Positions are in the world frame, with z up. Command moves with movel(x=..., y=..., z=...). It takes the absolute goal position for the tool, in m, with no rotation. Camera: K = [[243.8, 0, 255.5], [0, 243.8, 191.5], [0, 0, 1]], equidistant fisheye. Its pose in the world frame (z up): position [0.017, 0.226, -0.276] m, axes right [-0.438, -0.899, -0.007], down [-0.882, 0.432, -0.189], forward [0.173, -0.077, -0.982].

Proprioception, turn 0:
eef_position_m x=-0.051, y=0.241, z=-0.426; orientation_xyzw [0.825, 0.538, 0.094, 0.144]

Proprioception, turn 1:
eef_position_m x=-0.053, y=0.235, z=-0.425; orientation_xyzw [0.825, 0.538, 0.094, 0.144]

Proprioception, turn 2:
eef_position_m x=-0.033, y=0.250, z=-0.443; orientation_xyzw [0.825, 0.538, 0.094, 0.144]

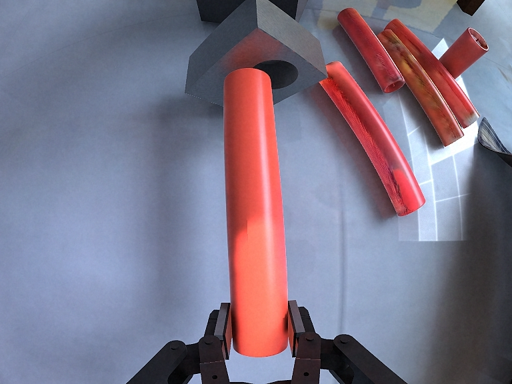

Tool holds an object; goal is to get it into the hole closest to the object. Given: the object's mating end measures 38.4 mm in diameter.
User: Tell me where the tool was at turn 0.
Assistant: x=-0.051, y=0.241, z=-0.426
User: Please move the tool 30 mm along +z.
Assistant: movel(x=-0.033, y=0.250, z=-0.413)
